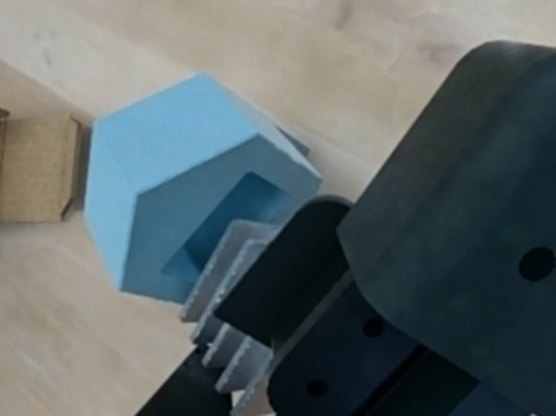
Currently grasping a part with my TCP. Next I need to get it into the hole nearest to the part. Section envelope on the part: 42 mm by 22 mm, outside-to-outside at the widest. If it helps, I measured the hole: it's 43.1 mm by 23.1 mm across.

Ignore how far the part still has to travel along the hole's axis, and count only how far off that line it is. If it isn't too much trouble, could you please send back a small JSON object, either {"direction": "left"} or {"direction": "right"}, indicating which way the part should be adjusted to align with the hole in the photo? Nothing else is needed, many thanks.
{"direction": "right"}
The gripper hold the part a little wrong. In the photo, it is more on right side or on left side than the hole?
Left side
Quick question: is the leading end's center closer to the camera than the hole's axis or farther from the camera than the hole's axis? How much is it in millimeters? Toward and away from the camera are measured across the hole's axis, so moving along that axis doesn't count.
14.0 mm farther
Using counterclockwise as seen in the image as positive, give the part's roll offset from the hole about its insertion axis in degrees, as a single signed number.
14
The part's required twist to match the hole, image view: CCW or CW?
CW
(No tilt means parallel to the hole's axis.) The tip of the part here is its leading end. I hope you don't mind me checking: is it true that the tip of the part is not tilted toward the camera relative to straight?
Yes
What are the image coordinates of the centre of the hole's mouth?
[227, 232]
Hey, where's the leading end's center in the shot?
[230, 271]
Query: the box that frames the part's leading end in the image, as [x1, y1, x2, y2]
[175, 217, 284, 318]
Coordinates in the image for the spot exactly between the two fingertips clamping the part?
[248, 297]
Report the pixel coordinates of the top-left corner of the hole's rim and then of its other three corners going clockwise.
[249, 169], [292, 195], [209, 286], [157, 272]
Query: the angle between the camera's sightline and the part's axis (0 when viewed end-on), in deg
52
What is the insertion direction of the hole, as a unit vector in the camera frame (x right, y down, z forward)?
[-0.54, -0.63, 0.56]
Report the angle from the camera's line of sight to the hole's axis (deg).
51
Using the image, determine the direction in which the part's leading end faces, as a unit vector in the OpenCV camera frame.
[-0.54, -0.59, 0.59]
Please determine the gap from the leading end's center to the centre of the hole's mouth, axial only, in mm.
3.5
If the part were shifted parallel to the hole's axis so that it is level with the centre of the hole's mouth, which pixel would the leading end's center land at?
[225, 264]
